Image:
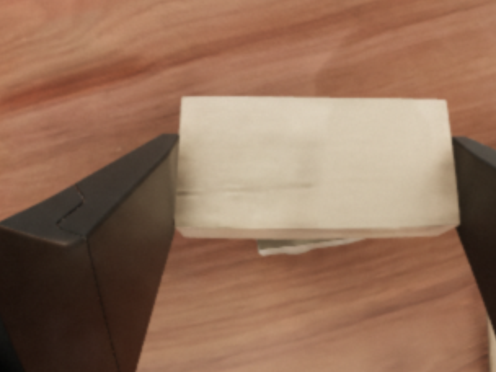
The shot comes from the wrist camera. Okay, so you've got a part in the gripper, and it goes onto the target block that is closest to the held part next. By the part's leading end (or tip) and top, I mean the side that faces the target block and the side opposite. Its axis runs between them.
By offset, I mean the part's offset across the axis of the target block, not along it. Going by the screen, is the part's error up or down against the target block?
The error is up on the screen.

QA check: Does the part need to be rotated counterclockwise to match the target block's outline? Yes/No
Yes

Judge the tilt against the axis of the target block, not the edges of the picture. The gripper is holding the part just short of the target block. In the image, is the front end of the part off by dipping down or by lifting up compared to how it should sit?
down

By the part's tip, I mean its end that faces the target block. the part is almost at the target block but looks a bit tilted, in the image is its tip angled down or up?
its tip is angled down.

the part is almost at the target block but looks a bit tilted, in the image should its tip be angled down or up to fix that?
its tip should be angled up.
